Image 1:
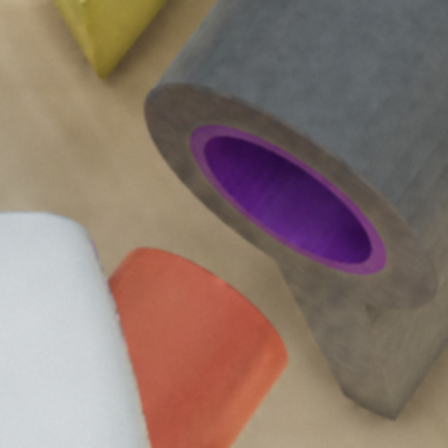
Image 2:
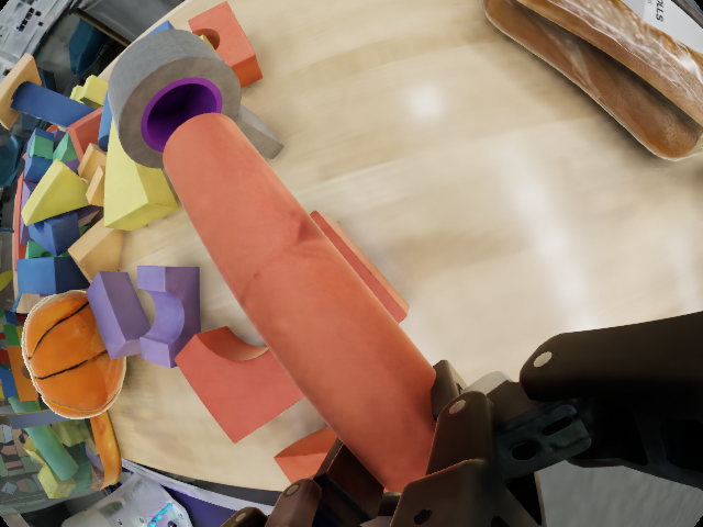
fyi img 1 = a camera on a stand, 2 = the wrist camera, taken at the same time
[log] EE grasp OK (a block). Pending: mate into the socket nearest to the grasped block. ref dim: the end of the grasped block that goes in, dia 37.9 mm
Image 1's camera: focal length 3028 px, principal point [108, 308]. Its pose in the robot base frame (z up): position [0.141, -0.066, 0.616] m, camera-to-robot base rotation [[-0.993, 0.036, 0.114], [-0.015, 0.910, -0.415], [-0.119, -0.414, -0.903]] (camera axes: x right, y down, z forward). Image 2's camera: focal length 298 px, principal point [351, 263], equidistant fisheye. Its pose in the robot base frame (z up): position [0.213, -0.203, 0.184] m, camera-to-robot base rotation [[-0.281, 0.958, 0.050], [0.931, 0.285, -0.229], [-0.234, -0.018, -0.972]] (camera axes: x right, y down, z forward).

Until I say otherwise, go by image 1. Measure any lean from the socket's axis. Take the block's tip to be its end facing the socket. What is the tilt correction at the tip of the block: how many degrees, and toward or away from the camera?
3° toward the camera

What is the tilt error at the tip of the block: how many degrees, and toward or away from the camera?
3° away from the camera

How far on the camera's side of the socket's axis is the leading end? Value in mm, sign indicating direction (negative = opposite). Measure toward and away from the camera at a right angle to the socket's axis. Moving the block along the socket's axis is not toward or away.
0.3

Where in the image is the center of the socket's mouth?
[287, 200]

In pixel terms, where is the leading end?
[207, 309]

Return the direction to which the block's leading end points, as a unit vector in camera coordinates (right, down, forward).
[0.56, -0.76, 0.33]

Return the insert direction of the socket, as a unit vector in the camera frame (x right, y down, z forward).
[0.56, -0.78, 0.28]

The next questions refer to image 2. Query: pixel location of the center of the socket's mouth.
[182, 117]

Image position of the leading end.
[201, 148]

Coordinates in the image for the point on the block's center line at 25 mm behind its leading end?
[222, 182]

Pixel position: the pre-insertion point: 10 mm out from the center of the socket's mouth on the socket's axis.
[189, 127]

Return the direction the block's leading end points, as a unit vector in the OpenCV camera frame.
[-0.61, -0.76, 0.21]

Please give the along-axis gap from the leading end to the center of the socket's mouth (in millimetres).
27.6

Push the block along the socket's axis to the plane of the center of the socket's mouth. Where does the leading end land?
[182, 117]

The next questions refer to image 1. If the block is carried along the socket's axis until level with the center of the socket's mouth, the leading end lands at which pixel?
[286, 199]
